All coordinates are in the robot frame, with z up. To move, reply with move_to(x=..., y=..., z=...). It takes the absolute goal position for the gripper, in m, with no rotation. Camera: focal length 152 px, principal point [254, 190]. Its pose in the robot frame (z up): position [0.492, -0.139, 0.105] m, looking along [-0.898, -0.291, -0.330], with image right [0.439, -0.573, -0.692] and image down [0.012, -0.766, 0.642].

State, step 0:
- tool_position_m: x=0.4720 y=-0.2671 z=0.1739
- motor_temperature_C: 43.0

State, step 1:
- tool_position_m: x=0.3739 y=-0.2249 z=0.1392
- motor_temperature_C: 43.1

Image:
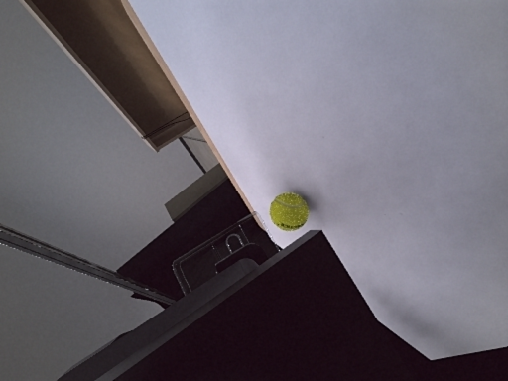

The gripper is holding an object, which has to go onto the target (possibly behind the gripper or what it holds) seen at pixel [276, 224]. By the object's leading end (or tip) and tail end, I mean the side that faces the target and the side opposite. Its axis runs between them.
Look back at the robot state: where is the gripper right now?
x=0.3739 y=-0.2249 z=0.1392
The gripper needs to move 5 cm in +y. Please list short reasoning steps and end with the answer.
Now at x=0.3739 y=-0.2249 z=0.1392
Move by x=0.0000 y=0.0500 z=0.0000
x: 0.3739 + 0.0000 = 0.3739
y: -0.2249 + 0.0500 = -0.1749
z: 0.1392 + 0.0000 = 0.1392
Final answer: move_to(x=0.3739, y=-0.1749, z=0.1392)
